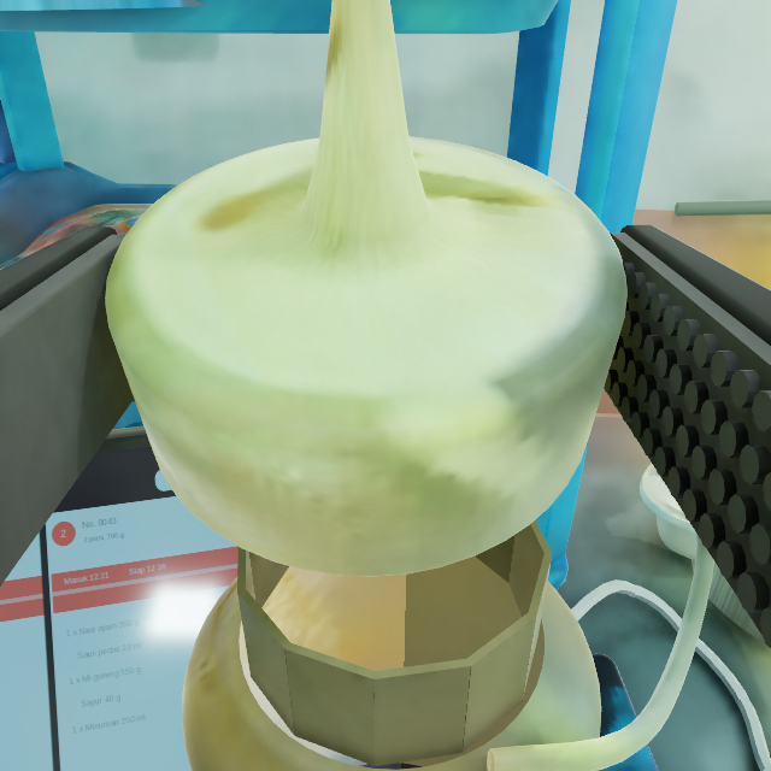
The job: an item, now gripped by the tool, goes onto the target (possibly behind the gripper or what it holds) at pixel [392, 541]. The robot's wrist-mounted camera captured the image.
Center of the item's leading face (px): (370, 389)
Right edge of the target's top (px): (548, 541)
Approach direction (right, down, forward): [0.00, 0.85, 0.53]
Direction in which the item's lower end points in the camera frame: [0.00, 0.71, 0.70]
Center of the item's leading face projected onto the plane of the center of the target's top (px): (372, 565)
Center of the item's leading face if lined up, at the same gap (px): (393, 369)
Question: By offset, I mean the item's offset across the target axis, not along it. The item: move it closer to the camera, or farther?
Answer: Farther
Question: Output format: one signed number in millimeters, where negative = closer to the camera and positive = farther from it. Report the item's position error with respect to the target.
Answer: -6
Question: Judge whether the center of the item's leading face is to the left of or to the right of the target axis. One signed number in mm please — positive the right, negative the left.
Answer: -4
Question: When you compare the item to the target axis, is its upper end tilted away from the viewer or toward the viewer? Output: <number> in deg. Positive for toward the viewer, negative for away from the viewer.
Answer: 13
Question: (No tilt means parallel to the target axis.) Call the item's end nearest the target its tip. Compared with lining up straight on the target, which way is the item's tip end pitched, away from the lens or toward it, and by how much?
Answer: Away from the lens, 13°
